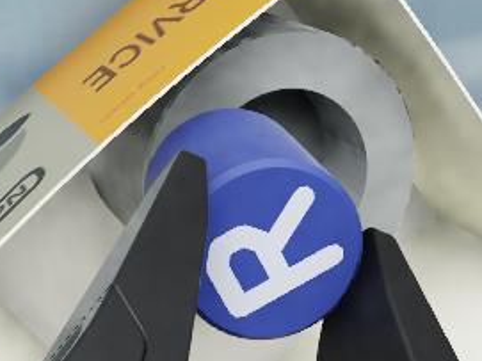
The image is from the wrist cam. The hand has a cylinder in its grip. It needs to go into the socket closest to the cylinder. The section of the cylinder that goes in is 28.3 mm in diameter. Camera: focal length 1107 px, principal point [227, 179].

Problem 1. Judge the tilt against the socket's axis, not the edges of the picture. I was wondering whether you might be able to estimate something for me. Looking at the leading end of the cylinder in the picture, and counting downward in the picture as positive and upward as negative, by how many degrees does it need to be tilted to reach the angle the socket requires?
+3°
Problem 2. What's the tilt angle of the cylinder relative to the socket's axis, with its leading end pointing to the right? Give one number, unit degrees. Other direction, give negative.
+9
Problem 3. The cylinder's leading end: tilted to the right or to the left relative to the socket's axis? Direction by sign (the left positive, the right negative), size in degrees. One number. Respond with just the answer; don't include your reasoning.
-9
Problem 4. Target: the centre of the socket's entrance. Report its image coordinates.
[286, 178]
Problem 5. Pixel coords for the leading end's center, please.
[226, 188]
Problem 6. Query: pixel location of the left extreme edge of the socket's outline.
[199, 188]
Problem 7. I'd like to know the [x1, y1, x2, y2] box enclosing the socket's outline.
[200, 88, 367, 265]
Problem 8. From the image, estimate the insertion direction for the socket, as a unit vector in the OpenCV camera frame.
[-0.37, -0.27, 0.89]
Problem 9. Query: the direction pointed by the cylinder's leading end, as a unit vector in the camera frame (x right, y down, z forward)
[-0.22, -0.32, 0.92]
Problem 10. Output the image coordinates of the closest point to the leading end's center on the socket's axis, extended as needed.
[299, 187]
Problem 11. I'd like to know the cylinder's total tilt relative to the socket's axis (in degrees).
9 deg
